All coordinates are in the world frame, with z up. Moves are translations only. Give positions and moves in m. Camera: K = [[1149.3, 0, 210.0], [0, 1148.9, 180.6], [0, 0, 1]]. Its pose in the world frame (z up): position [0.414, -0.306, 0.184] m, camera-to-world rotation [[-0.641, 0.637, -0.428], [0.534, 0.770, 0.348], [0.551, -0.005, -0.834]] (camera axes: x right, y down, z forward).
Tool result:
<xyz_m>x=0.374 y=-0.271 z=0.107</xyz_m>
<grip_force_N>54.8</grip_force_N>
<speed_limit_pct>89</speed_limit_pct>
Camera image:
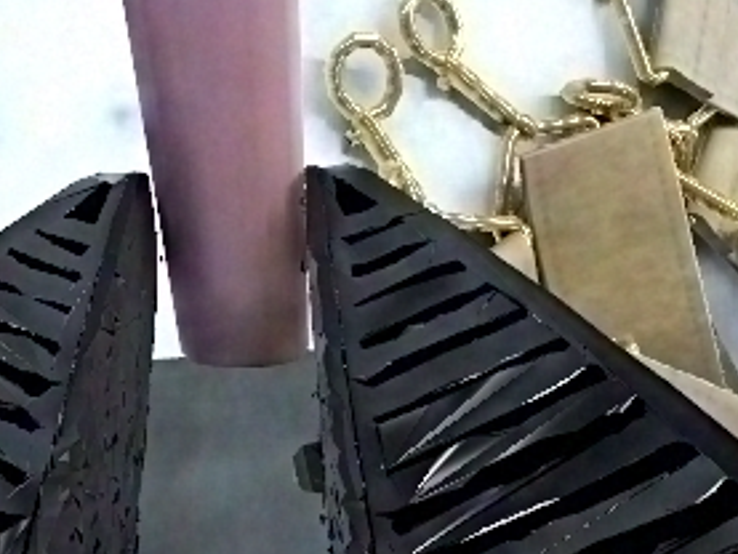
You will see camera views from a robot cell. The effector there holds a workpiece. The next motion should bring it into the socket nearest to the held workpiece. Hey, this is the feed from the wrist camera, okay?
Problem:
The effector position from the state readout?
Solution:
x=0.374 y=-0.271 z=0.107

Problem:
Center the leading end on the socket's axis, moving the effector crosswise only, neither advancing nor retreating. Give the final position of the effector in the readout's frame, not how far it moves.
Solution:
x=0.370 y=-0.267 z=0.113
